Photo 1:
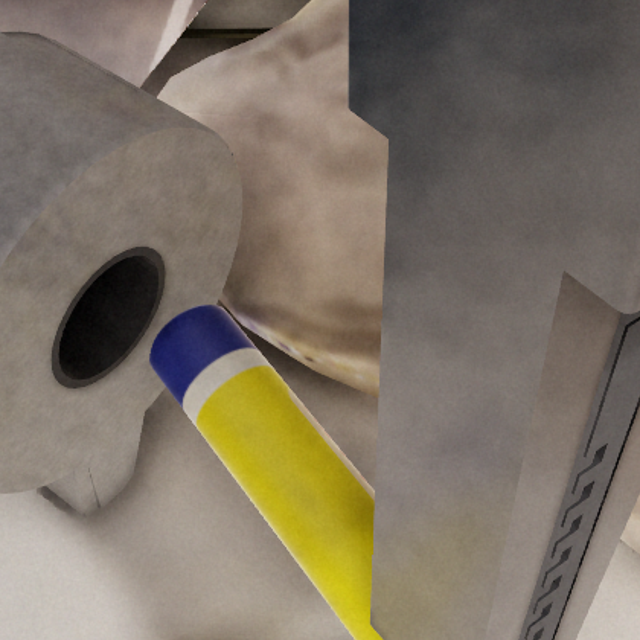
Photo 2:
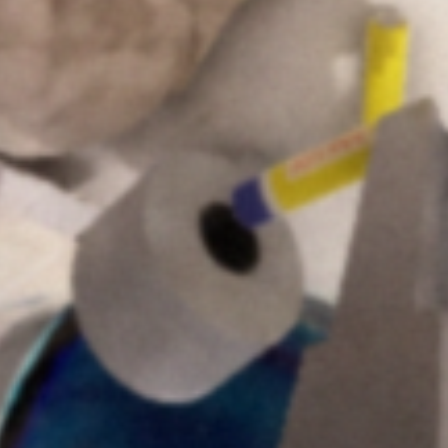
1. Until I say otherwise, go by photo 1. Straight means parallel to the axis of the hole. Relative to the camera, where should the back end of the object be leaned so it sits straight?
Away from the camera
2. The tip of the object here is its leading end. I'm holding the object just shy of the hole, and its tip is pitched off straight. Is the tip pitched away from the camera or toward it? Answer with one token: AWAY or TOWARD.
AWAY
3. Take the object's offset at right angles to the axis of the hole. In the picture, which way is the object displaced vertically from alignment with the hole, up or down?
Up
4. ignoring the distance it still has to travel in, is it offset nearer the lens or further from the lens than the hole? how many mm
further from the lens, 1.9 mm
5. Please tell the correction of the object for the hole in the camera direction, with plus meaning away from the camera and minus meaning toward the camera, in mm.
-1.9 mm
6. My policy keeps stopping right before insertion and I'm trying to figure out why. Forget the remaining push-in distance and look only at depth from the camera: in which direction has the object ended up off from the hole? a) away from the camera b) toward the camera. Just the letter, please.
a
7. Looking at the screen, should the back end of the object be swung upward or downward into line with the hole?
upward
